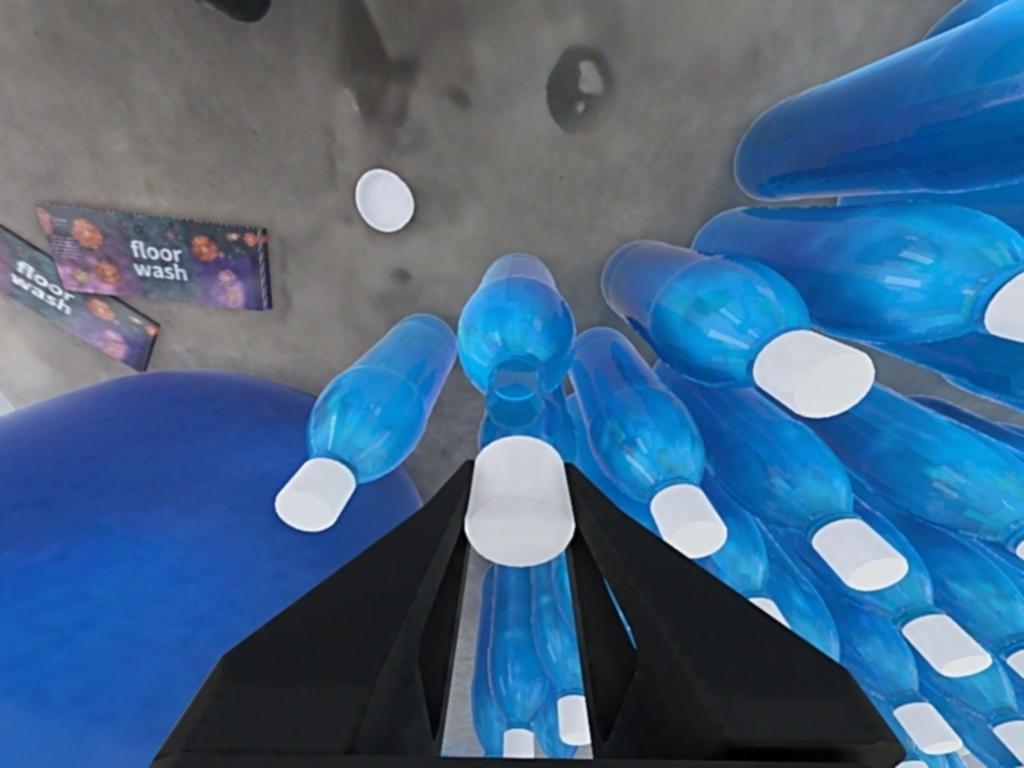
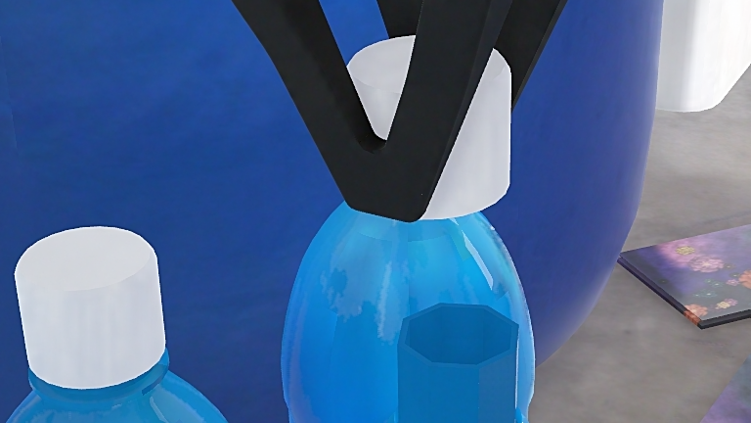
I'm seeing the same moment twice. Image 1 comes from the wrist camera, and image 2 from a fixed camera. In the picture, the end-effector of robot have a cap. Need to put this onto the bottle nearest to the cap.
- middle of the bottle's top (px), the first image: (514, 406)
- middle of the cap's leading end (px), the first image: (518, 472)
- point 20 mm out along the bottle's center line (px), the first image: (513, 434)
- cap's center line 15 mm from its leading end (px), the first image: (519, 507)
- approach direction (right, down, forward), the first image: [0.02, -0.46, 0.89]
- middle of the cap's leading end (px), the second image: (428, 180)
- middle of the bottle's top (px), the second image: (458, 334)
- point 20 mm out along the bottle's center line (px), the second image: (459, 247)
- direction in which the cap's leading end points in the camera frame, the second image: [0.03, 0.88, 0.47]
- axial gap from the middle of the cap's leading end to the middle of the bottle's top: 34 mm
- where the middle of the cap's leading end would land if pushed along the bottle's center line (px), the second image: (429, 333)
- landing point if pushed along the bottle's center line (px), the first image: (519, 417)
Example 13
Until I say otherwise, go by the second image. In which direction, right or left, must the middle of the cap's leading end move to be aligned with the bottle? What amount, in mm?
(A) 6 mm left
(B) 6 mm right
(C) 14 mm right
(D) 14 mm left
B
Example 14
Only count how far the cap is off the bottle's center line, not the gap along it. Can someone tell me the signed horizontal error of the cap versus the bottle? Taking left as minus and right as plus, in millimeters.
-6 mm
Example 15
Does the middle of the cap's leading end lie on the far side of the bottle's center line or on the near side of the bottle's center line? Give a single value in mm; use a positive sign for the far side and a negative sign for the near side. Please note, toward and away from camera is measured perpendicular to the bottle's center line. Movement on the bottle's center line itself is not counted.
1
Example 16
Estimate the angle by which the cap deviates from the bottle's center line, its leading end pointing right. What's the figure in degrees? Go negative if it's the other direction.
1
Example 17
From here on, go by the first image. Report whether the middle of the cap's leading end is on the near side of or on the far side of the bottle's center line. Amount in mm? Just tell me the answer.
6 mm to the far side
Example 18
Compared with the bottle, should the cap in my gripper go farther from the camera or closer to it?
It should go closer to the camera.
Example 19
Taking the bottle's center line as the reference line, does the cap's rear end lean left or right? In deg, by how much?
1 deg right
